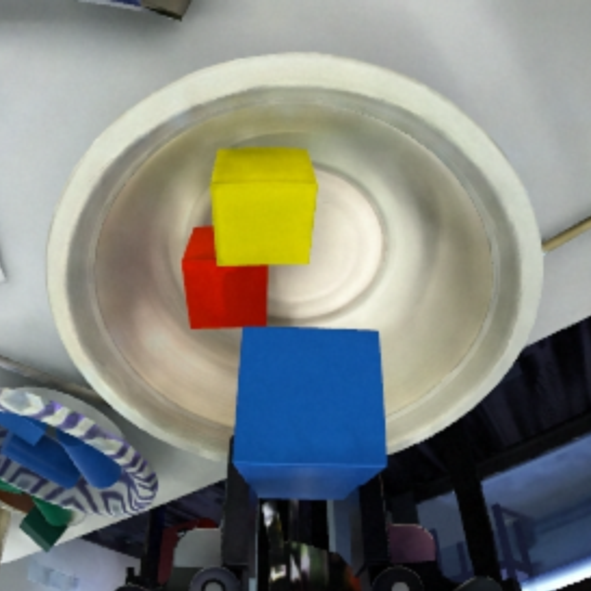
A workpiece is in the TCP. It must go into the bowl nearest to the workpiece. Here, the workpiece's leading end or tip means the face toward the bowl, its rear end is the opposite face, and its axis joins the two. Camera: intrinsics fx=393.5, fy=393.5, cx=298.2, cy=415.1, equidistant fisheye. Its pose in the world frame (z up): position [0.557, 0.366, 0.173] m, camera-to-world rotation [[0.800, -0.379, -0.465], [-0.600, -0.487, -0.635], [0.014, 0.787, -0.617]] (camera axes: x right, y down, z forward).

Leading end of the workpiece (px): (305, 381)
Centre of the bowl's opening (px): (293, 336)
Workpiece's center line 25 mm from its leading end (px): (304, 469)
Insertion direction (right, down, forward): [-0.01, -0.79, 0.62]
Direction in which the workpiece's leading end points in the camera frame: [0.02, -0.95, 0.31]
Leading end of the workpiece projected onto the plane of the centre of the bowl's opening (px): (304, 348)
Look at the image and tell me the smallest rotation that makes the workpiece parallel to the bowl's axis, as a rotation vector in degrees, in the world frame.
[-15, 13, 0]
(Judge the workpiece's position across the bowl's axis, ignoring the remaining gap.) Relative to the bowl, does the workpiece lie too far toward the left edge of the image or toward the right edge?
It lies too far toward the right edge.
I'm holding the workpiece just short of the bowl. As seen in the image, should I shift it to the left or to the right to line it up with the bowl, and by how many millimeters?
To the left, 3.3 mm
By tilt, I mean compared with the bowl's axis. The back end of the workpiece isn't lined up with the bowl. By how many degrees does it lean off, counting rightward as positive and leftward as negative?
-2°
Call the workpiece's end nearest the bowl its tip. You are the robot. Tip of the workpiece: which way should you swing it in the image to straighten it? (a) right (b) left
b
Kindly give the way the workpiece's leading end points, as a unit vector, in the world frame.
[0.23, 0.26, -0.94]
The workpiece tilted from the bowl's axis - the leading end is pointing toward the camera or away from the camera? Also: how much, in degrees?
Toward, 20°
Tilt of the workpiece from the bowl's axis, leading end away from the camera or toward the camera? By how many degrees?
Toward, 20°
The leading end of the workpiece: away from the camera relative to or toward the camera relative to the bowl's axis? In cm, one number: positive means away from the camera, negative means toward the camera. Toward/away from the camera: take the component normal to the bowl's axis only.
0.50
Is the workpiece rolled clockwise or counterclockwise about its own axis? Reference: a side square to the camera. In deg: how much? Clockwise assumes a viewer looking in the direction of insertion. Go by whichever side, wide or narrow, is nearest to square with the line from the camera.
Clockwise, 2°
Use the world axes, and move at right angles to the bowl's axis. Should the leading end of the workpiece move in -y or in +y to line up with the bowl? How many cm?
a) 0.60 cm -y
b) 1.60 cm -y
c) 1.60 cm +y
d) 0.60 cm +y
d
